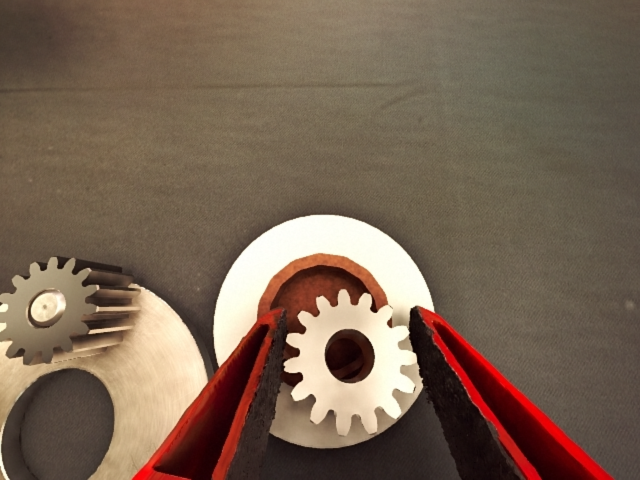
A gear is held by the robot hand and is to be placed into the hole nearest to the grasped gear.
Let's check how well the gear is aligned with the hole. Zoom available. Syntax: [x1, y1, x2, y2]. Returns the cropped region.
[180, 110, 550, 480]
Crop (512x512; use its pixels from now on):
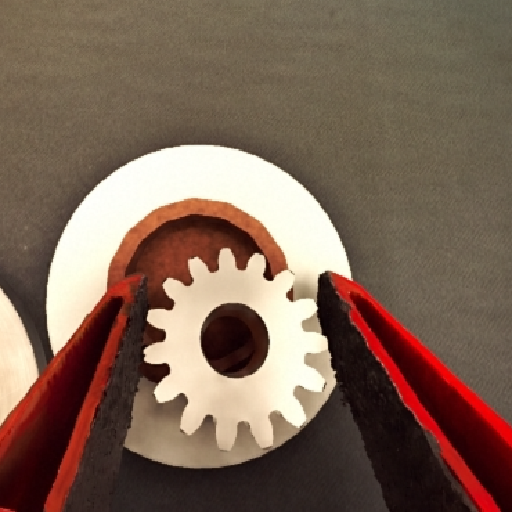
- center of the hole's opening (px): x=198, y=290
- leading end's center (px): x=228, y=343
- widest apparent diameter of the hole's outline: 160 px
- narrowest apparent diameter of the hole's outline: 151 px
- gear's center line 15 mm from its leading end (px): x=231, y=341
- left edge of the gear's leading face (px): x=155, y=343
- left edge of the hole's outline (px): x=122, y=290
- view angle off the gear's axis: 4°
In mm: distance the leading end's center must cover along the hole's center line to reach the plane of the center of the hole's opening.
Unclear when looking along the axis: roughly 0 to 11 mm. A look from the side would help.
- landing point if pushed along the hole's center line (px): x=226, y=339
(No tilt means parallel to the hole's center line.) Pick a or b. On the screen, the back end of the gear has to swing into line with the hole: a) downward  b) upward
a
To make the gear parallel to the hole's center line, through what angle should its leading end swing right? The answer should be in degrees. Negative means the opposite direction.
0
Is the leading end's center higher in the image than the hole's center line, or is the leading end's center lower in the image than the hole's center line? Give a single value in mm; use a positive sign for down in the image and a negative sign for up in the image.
14.4
